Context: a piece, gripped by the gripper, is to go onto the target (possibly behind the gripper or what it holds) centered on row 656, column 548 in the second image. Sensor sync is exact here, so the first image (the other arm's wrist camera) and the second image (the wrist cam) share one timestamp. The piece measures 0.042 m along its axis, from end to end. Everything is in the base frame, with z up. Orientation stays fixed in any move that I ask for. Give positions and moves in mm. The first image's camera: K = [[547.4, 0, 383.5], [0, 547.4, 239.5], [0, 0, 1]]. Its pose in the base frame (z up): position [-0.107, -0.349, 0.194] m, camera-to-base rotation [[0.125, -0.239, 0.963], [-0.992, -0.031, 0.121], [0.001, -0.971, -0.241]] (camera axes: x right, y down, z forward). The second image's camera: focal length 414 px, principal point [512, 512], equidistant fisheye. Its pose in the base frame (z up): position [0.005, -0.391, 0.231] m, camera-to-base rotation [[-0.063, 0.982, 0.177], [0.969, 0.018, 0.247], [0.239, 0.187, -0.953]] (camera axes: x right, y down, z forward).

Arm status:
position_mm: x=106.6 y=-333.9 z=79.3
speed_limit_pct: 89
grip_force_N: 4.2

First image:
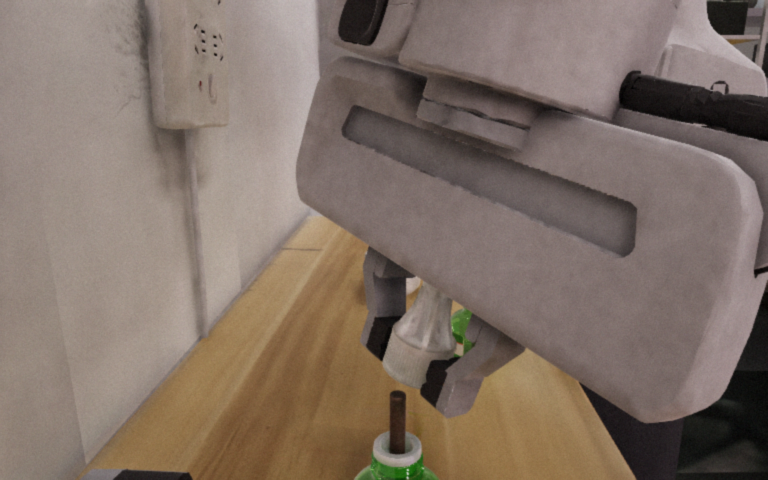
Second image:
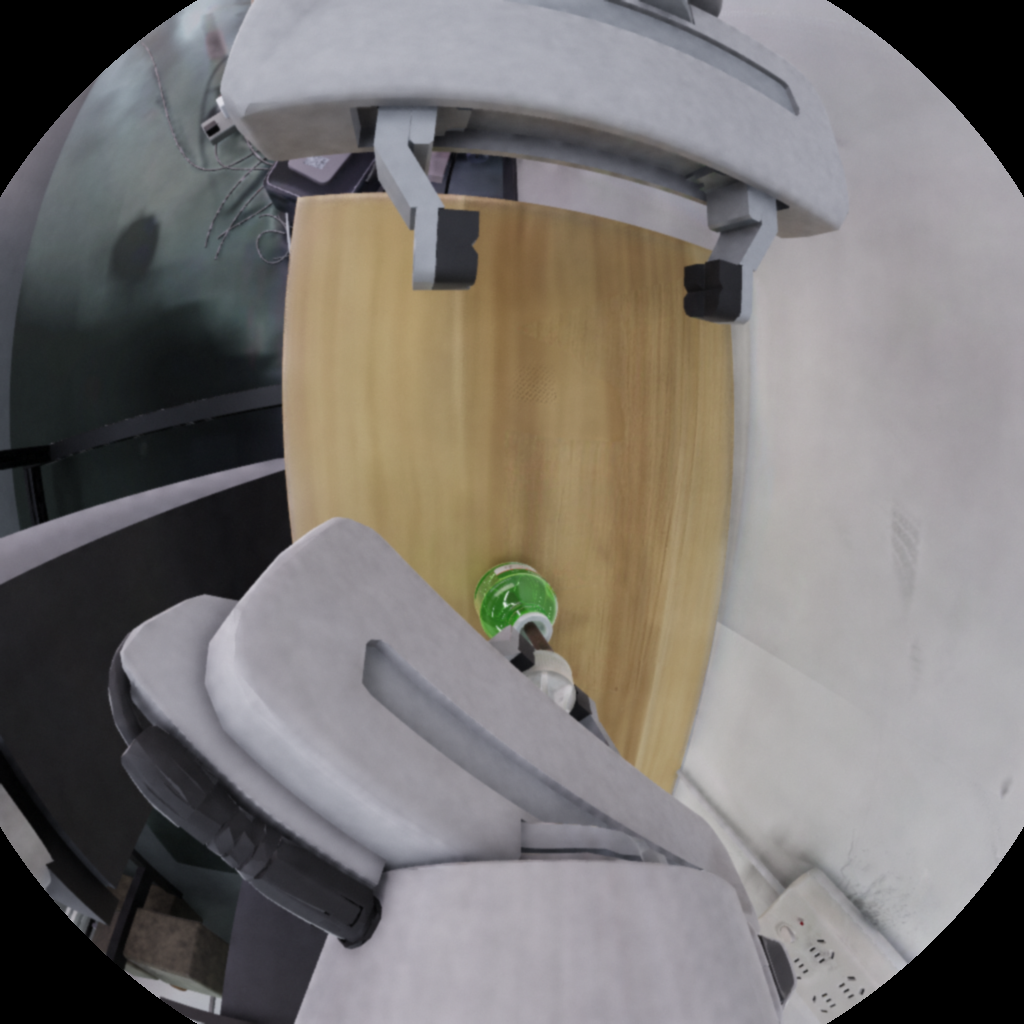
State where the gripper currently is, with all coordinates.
x=106.6 y=-333.9 z=79.3
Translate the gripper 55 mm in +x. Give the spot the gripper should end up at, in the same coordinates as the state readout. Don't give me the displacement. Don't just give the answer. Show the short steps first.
Now at x=106.6 y=-333.9 z=79.3
Move by x=55.0 y=0.0 z=0.0
x: 106.6 + 55.0 = 161.6
y: -333.9 + 0.0 = -333.9
z: 79.3 + 0.0 = 79.3
Final answer: x=161.6 y=-333.9 z=79.3
